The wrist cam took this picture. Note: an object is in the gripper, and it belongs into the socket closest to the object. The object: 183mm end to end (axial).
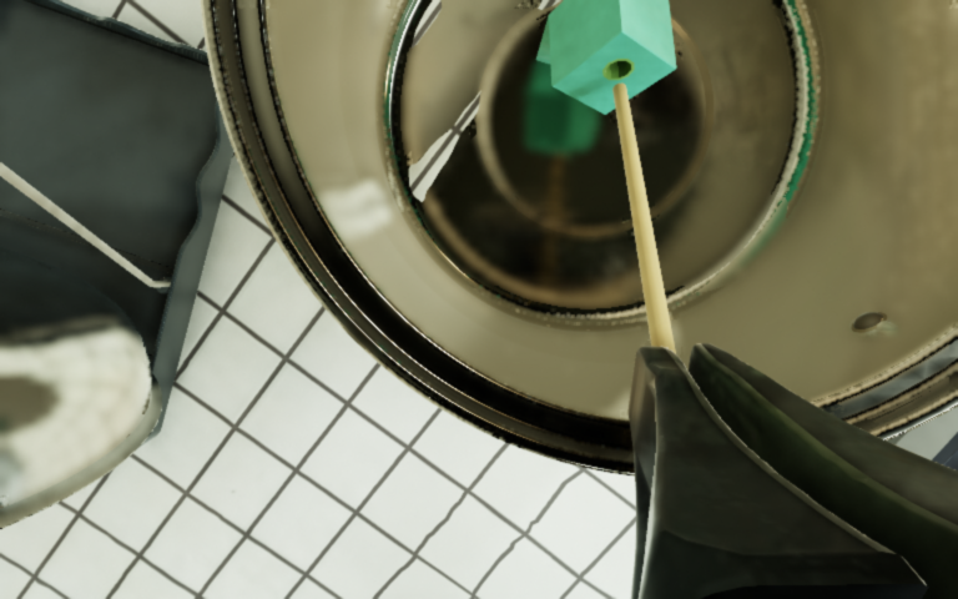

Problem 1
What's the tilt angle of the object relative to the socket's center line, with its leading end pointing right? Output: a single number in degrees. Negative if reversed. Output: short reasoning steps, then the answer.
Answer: Leading end at [619, 88]
50 mm back along its center line: [640, 216]
If it were straight, that would be at [631, 231]
The difference has a component of 10.8 px right
At about 3.62 px/mm, that's 10.8 / 3.62 = 3.0 mm
Its back end leans asin(3.0 / 50) = 3° that way, so its leading end points left
Answer: -3
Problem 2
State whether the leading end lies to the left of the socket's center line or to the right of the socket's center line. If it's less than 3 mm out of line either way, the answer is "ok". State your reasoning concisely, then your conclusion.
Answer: Leading end at [619, 88], socket at [618, 69]
Gap along the axis ≈ 7.3 mm
Pushed straight in, it lands at [617, 69]
Its miss has a component of 0.6 px left
Scale that way ≈ 3.21 px/mm
Offset = 0.6 / 3.21 = 0.2 mm
Answer: ok
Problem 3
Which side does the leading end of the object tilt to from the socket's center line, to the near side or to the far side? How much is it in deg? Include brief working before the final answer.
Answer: If it were straight, the object would be seen about 53° from end-on
It's seen about 44° from end-on
Its back end leans 53 - 44 = 9° to the near side, so its leading end points to the far side
Answer: Far side, 9 degrees
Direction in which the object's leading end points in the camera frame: [0.00, -0.90, 0.43]
